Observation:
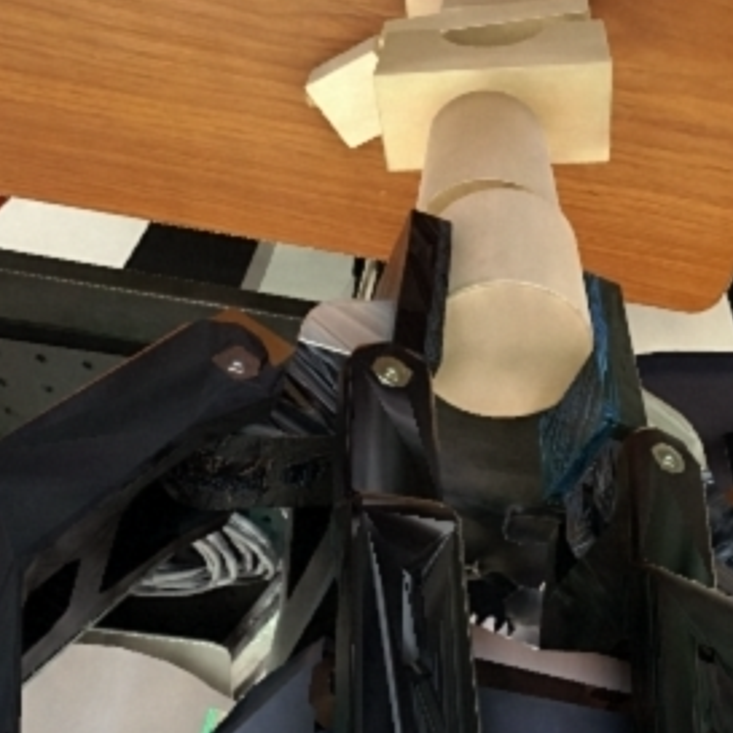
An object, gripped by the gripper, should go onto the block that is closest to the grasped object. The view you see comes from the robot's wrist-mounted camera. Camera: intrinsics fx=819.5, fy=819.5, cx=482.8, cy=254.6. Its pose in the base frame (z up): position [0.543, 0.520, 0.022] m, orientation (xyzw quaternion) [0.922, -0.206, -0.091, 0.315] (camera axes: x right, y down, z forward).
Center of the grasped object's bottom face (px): (500, 252)
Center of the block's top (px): (488, 244)
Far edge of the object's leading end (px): (497, 312)
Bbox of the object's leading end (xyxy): [424, 187, 576, 311]
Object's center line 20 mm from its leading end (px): (502, 316)
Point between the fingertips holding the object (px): (496, 284)
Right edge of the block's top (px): (565, 247)
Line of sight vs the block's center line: 38°
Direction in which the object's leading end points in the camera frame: [0.00, -0.55, 0.84]
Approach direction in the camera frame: [0.04, -0.62, 0.79]
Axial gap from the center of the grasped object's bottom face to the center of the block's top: 9.7 mm
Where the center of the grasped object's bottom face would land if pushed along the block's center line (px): (501, 222)
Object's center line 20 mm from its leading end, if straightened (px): (498, 324)

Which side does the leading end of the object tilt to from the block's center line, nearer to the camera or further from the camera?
Further

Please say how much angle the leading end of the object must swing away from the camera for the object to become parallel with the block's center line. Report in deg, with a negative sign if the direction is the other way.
-5

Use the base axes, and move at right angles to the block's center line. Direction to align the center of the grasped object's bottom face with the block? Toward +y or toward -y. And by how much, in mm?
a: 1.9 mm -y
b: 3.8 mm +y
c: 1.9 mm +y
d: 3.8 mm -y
d

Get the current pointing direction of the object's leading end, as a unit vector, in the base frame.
[-0.07, -0.06, -1.00]

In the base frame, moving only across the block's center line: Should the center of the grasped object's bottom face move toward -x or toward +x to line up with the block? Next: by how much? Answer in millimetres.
4.8 mm -x

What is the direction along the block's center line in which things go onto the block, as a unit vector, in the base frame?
[0.00, 0.00, -1.00]

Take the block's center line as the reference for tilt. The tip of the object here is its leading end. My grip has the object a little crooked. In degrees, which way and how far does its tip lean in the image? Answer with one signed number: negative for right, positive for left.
2°

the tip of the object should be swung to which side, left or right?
right

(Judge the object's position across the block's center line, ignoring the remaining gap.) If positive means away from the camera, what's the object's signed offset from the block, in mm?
-5.6 mm
